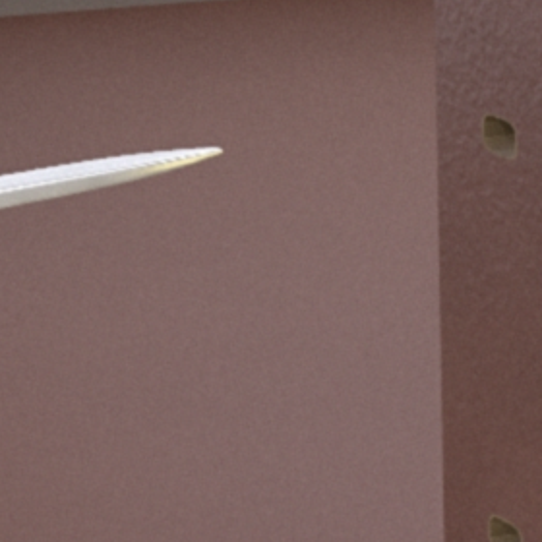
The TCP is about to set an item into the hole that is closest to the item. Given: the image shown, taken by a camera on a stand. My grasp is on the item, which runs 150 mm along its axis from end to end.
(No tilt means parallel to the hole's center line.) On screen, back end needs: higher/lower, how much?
Higher, 4°

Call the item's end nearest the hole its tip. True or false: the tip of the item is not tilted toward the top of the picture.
False

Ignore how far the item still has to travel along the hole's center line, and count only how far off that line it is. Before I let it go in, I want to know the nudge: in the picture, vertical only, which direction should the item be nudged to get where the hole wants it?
Down

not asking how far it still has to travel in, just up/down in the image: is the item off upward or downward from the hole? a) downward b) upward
b

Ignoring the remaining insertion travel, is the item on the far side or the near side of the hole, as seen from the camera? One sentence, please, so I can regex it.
It is on the far side.

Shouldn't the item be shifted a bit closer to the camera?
Yes

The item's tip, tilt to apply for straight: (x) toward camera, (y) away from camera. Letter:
y

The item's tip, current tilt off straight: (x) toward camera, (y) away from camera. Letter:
x

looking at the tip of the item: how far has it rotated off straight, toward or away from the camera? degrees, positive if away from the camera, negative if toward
-2°
